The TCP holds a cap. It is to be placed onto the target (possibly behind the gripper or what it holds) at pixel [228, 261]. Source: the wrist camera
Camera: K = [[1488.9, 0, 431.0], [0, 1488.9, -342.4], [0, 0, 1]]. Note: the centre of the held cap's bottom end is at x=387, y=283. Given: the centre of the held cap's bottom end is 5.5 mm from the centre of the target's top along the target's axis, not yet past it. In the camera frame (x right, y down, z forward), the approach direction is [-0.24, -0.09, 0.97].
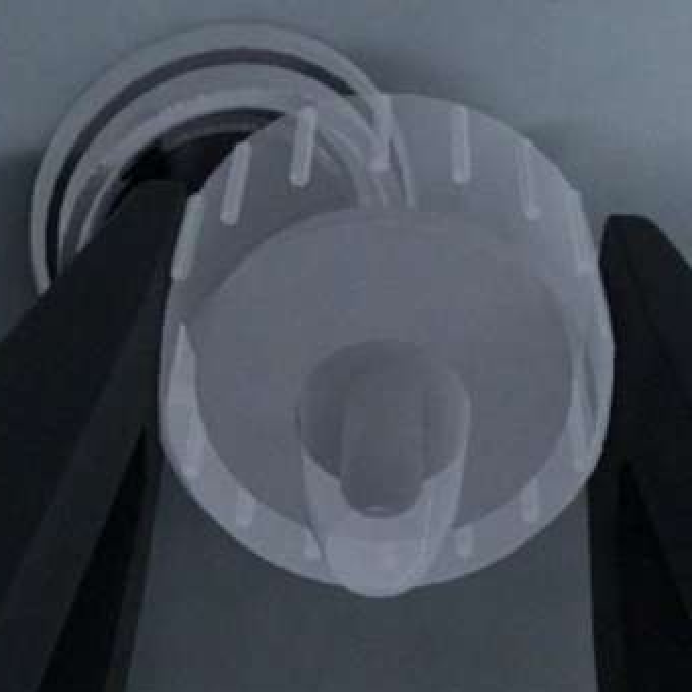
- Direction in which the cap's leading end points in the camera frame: [-0.01, -0.23, 0.97]
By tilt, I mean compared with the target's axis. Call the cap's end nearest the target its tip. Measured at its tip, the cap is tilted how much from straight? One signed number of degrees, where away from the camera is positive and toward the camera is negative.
-4°
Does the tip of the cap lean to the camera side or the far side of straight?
It leans to the camera side, by 4°.
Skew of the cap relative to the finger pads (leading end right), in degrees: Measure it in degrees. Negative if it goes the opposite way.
0
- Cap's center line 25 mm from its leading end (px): x=378, y=574
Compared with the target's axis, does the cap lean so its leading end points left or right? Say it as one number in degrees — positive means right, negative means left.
+15
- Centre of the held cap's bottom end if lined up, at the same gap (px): x=237, y=300
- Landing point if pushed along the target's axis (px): x=371, y=247
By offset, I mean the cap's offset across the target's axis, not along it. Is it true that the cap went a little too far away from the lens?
Yes
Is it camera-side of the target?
No.
